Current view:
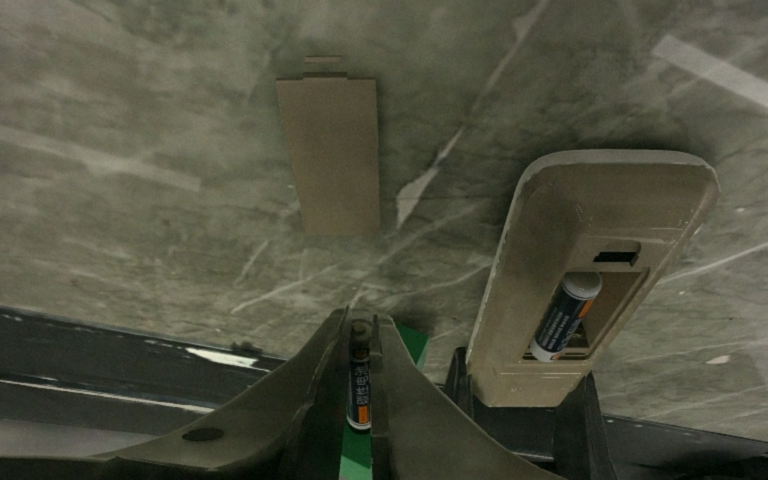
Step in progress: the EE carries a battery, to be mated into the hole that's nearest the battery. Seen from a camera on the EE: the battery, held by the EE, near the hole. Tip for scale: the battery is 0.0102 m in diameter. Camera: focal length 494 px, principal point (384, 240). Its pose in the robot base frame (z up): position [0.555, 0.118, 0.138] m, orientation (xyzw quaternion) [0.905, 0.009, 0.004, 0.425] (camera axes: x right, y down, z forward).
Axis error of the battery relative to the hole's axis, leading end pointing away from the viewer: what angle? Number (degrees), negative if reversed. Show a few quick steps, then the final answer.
Leading end at (362, 416)
30 mm back along its center line: (360, 358)
If it were straight, that would be at (361, 378)
The difference has a component of 20.4 px away from the viewer
At about 3.2 px/mm, that's 20.4 / 3.2 = 6.4 mm
Its rear end leans asin(6.4 / 30) = 12° that way, so its leading end points toward the viewer
So: -12

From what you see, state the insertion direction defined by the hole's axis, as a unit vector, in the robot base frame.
[0.00, -1.00, 0.00]

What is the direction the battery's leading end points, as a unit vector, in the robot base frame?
[0.01, -0.98, 0.21]

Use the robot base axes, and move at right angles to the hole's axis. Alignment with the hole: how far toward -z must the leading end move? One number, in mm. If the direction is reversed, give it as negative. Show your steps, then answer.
Move to the right ≈ 0.0 mm, along [1.00, 0.00, -0.07]
Move away from the viewer ≈ 0.4 mm, along [-0.07, 0.00, -1.00]
z: 0.0 × -0.07 + 0.4 × -1.0 = -0.4 mm
So: 0.4

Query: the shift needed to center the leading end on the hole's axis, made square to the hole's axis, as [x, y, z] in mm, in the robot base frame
[0.0, 0.0, -0.4]

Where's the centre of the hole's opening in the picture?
(362, 418)

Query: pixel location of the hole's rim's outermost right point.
(378, 417)

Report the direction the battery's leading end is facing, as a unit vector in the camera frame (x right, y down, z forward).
[-0.01, 0.79, 0.62]

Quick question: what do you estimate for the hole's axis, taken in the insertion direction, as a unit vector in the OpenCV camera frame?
[-0.02, 0.64, 0.77]

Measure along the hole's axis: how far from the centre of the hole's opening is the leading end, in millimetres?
3.2 mm

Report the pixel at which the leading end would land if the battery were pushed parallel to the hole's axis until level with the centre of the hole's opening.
(362, 419)

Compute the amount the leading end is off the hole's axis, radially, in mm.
0.4 mm
